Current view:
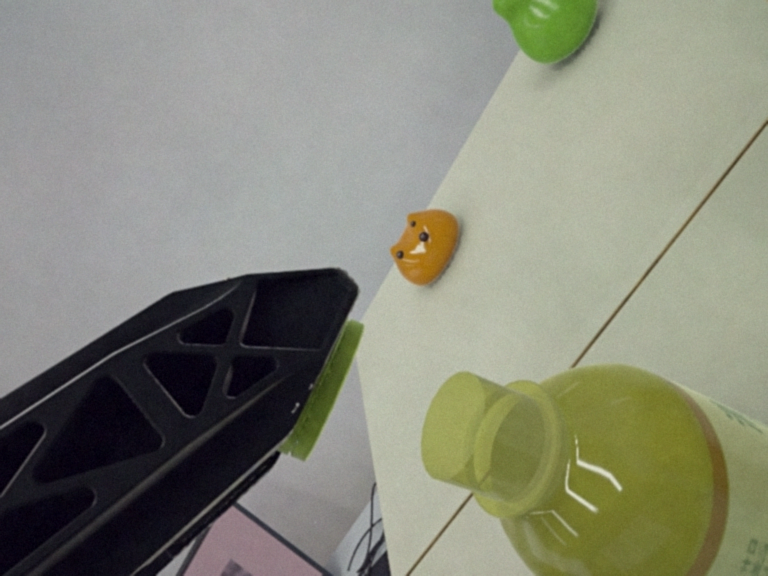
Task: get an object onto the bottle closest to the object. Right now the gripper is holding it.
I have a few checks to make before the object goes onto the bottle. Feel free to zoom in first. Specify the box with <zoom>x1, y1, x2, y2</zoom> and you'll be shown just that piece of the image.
<zoom>240, 270, 530, 560</zoom>
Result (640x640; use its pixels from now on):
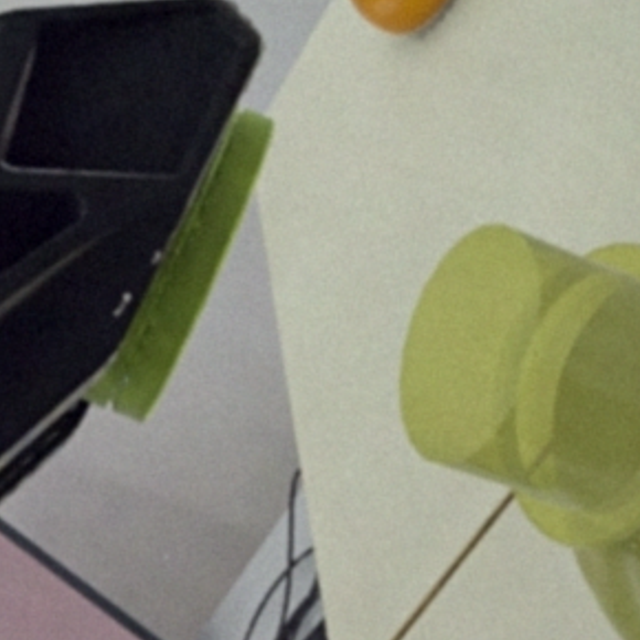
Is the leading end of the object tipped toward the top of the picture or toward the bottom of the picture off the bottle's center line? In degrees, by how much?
4° down
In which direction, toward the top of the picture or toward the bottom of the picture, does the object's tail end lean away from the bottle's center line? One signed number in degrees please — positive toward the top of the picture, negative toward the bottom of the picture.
4
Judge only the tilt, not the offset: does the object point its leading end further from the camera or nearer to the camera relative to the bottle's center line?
nearer
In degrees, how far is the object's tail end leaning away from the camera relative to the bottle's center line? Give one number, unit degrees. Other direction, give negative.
15
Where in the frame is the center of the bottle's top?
[464, 339]
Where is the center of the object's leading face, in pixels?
[212, 267]
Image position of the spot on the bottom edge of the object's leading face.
[144, 423]
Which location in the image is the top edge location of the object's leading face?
[276, 122]
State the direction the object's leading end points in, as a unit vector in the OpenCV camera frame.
[0.91, 0.41, 0.05]
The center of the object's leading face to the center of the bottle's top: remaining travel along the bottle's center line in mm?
27.1 mm
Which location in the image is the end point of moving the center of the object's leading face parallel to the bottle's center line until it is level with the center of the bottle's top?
[458, 355]
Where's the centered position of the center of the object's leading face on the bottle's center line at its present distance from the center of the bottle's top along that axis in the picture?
[219, 250]
